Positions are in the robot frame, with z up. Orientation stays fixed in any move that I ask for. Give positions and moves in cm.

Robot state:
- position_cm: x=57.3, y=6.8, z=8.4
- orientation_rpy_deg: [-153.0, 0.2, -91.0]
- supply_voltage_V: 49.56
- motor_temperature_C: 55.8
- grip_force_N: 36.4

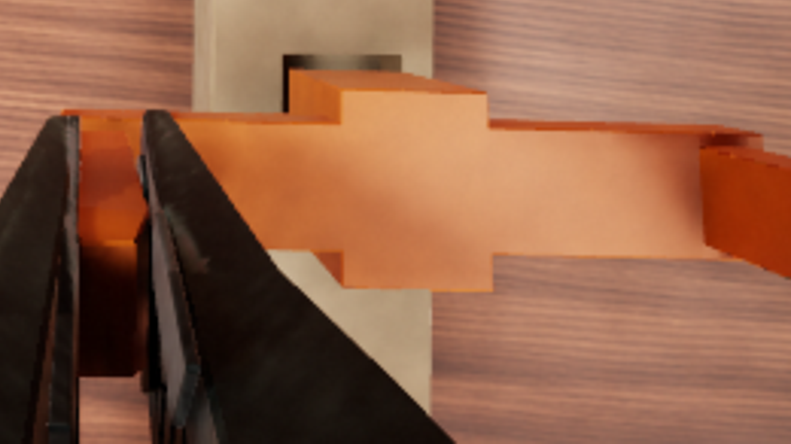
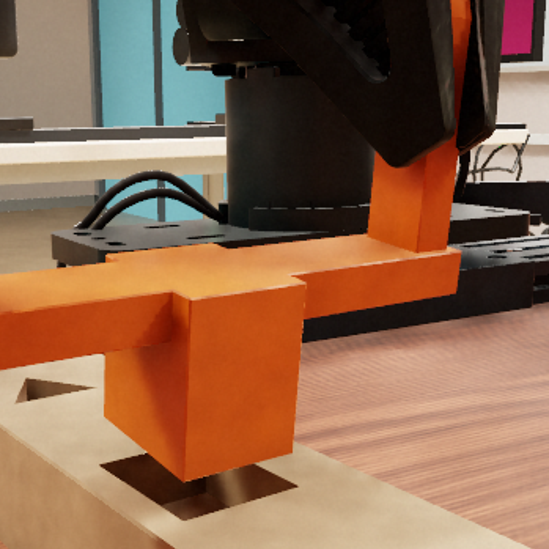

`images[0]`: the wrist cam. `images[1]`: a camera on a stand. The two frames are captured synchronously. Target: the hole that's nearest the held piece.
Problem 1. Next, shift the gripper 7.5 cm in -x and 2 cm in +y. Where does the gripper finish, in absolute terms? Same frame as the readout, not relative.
x=49.8, y=8.8, z=8.4
